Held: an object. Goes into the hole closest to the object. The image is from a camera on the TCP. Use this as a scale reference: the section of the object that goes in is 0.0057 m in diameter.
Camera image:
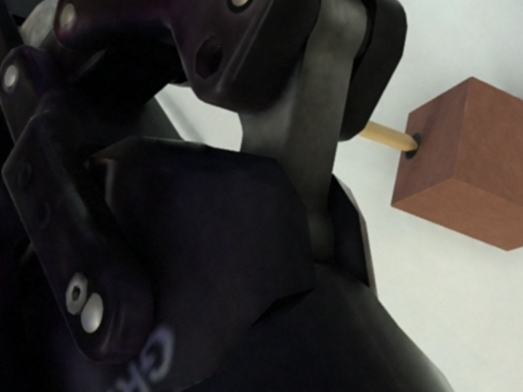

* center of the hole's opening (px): [412, 146]
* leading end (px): [415, 146]
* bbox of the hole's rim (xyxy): [405, 133, 420, 158]
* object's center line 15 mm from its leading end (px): [384, 135]
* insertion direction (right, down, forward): [0.85, 0.38, 0.38]
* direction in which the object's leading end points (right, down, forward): [0.67, 0.28, 0.69]
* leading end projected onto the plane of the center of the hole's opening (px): [419, 147]
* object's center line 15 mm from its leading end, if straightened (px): [376, 130]
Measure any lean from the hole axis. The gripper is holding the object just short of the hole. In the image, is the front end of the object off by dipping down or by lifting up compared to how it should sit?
up
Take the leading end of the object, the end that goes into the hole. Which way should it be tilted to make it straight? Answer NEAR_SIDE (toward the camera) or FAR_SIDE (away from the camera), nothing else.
NEAR_SIDE
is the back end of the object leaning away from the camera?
no
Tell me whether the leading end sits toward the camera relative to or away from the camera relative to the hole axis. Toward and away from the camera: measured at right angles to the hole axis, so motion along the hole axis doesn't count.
toward
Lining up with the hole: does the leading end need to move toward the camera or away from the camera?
away
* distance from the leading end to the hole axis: 5.0 mm
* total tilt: 21°
